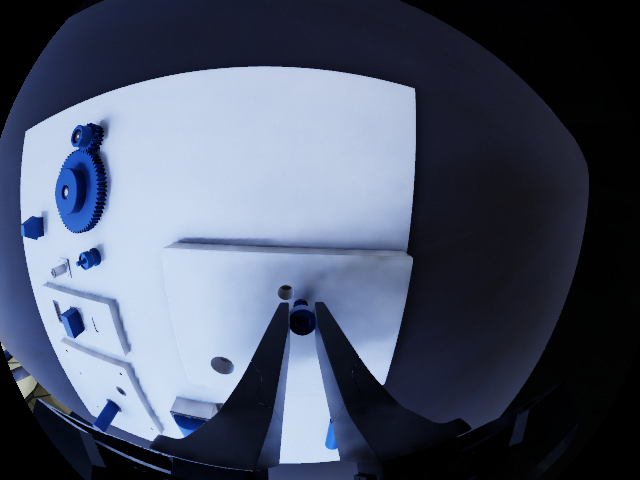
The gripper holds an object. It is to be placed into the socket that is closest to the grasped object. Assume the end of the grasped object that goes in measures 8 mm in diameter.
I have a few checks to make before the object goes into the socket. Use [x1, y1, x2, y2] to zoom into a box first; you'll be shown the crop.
[250, 270, 350, 370]
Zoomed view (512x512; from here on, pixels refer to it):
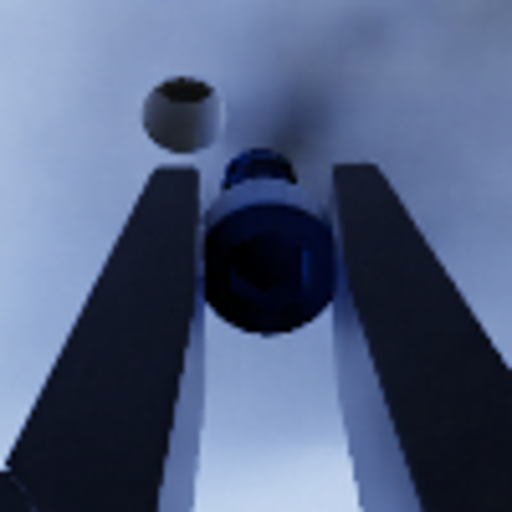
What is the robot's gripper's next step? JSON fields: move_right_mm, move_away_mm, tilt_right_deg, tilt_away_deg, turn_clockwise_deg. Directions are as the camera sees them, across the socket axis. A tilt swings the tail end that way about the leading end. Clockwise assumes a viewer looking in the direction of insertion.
{"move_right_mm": -7.9, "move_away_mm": -6.6, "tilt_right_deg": 1, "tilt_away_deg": 12, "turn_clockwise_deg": 0}
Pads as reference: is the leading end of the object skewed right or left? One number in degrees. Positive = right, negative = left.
0
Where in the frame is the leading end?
(259, 182)
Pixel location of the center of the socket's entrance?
(184, 116)
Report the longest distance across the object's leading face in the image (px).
75 px
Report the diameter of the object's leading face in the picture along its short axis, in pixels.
70 px
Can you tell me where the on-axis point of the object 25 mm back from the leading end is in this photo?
(267, 258)
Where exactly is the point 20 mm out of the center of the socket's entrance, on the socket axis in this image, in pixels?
(181, 203)
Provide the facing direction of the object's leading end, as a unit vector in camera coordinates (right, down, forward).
[-0.11, 0.01, 0.99]
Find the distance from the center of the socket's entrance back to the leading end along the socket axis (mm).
3.5 mm
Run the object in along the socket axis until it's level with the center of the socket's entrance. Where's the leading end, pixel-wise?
(257, 168)
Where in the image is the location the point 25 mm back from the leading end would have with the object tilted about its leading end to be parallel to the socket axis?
(272, 308)
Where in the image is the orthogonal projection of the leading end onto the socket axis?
(183, 129)
